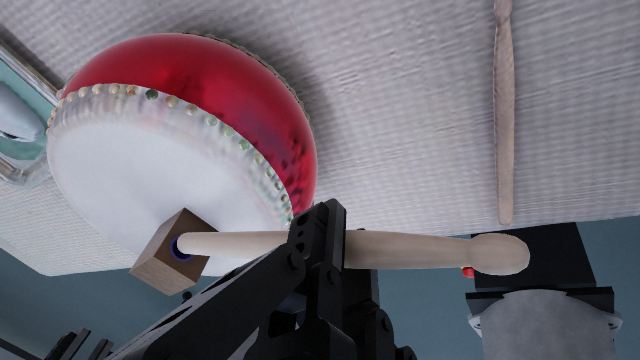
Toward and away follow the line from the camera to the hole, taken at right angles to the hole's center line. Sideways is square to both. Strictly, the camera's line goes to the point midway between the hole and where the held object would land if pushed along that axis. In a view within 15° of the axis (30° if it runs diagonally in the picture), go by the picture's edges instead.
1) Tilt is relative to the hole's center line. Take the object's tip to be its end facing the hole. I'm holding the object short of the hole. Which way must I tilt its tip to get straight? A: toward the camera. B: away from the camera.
A
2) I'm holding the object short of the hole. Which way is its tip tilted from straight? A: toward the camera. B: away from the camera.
B
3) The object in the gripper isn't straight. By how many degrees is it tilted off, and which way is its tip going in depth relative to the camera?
14.2°, tip away from the camera
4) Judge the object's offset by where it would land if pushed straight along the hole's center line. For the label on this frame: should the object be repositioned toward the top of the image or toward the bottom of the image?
Bottom
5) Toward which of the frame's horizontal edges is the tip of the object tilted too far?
Toward the top edge
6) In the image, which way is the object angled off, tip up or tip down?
Tip up
